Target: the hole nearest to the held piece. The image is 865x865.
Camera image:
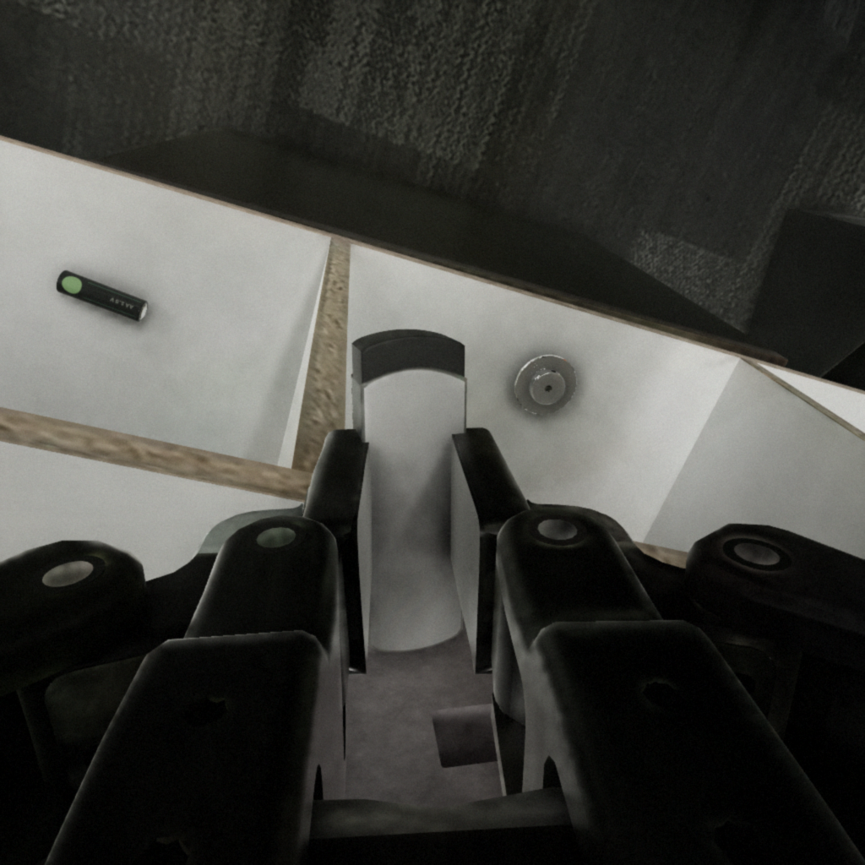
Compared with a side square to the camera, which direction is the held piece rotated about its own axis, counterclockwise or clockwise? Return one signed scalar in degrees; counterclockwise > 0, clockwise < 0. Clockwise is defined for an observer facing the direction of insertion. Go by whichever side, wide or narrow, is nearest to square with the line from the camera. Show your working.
Across its leading end, its midline runs from (369, 643) to (449, 630)
Square to the camera, that would run from (368, 637) to (451, 636)
So it's rolled about 14° counterclockwise
Answer: 14

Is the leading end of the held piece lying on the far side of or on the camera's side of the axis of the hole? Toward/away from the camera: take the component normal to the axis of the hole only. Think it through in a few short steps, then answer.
Leading end at (410, 636), hole at (492, 731)
Gap along the axis ≈ 9.2 mm
Pushed straight in, it lands at (410, 673)
Its miss has a component of 52.0 px away from the camera
Scale that way ≈ 4.5 px/mm
Offset = 52.0 / 4.5 = 11.6 mm
Answer: far side

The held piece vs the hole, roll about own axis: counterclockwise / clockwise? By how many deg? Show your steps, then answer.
Across its leading end, its midline runs from (369, 643) to (449, 630)
Matched to the hole, that would run from (368, 640) to (451, 633)
So it's rolled about 7° counterclockwise
Answer: counterclockwise, 7°

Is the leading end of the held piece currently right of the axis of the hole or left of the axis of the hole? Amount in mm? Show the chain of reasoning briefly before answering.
Leading end at (410, 636), hole at (492, 731)
Gap along the axis ≈ 9.2 mm
Pushed straight in, it lands at (410, 673)
Its miss has a component of 84.5 px left
Scale that way ≈ 5.56 px/mm
Offset = 84.5 / 5.56 = 15.2 mm
Answer: left, 15.2 mm

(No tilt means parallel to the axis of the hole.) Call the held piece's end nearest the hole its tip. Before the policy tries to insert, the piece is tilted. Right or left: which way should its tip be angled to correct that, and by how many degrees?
Left, 2 degrees

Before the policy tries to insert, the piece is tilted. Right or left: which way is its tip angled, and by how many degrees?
Right, 2 degrees

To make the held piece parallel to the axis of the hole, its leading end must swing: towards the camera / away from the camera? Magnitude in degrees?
away, 10°

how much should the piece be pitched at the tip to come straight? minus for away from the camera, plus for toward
-10°

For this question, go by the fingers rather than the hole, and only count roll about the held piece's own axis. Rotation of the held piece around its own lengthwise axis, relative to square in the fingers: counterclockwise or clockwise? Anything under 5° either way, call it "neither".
counterclockwise
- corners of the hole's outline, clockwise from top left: (430, 710), (537, 698), (558, 752), (441, 768)
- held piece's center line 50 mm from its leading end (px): (407, 365)
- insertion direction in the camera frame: [-0.02, 0.89, 0.45]
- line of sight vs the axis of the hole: 40°
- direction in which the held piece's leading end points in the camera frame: [0.00, 0.96, 0.29]
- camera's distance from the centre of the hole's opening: 12.4 cm
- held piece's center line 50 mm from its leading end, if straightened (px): (412, 381)
